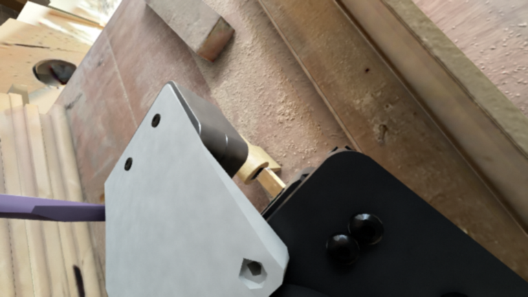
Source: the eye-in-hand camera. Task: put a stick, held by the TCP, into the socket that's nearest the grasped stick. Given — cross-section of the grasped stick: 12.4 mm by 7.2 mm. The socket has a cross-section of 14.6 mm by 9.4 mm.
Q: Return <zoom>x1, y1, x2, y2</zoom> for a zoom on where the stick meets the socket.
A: <zoom>220, 110, 320, 210</zoom>
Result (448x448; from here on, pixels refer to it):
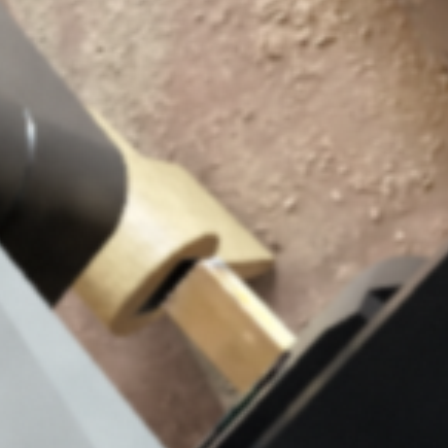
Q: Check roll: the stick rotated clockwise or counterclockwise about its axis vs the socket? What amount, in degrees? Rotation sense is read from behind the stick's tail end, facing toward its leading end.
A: 6° counterclockwise
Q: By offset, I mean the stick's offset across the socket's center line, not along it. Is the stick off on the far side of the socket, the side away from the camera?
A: No
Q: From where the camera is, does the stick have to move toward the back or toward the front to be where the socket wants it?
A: back
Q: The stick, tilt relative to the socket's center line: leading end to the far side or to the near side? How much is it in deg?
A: 0°
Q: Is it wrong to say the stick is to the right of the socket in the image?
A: No
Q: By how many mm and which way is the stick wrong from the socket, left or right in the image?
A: 4 mm right
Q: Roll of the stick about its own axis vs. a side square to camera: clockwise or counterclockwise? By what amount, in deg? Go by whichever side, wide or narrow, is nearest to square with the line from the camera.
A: 27° counterclockwise
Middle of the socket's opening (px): (167, 286)
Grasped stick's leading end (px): (187, 279)
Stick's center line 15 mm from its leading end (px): (244, 339)
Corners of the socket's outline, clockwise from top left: (180, 260), (200, 258), (156, 310), (134, 315)
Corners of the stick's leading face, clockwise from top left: (197, 257), (215, 252), (178, 300), (158, 306)
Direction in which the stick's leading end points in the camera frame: [-0.67, -0.66, 0.34]
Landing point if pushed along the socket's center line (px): (170, 262)
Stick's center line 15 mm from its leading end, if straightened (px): (244, 339)
